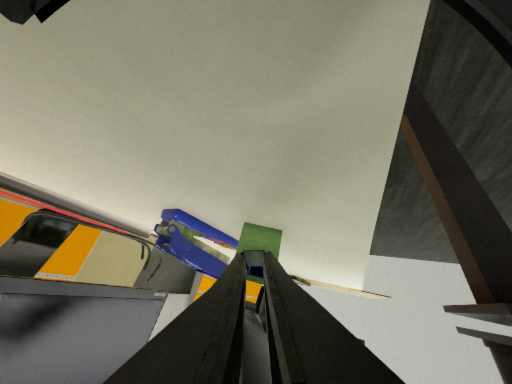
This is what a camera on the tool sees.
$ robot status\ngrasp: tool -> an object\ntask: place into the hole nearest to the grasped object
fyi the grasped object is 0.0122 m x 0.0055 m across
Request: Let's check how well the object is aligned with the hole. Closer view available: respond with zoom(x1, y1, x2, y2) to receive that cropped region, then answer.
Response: zoom(200, 230, 300, 330)
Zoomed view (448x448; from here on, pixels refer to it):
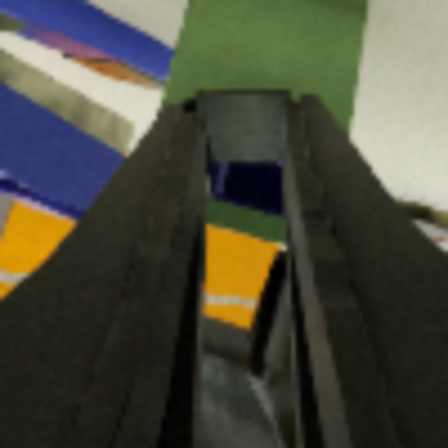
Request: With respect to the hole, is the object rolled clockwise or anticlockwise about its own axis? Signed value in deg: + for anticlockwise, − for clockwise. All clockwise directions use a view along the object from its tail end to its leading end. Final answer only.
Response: +13
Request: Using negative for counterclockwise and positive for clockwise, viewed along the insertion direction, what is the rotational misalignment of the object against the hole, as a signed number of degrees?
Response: -13°
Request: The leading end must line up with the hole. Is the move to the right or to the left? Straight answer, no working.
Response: right
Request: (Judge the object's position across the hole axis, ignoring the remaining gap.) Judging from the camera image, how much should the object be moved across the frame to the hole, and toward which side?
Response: 2.8 mm toward the right
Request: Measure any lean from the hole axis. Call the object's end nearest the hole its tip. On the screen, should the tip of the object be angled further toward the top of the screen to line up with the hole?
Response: Yes
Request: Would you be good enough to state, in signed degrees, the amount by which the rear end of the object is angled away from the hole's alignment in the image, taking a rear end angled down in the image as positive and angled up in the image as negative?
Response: -9°
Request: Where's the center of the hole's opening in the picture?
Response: [263, 177]
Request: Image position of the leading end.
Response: [247, 177]
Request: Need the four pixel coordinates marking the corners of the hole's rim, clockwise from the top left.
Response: [226, 140], [311, 161], [302, 217], [214, 194]
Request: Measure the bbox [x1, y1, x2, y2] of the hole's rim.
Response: [214, 140, 311, 217]
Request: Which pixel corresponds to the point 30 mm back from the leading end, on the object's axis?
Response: [243, 120]
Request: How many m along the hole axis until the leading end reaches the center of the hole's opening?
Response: Hard to tell when looking along the axis: about 0.0000 to 0.0120 m. A side view would help.
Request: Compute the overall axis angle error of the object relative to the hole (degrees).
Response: 9°
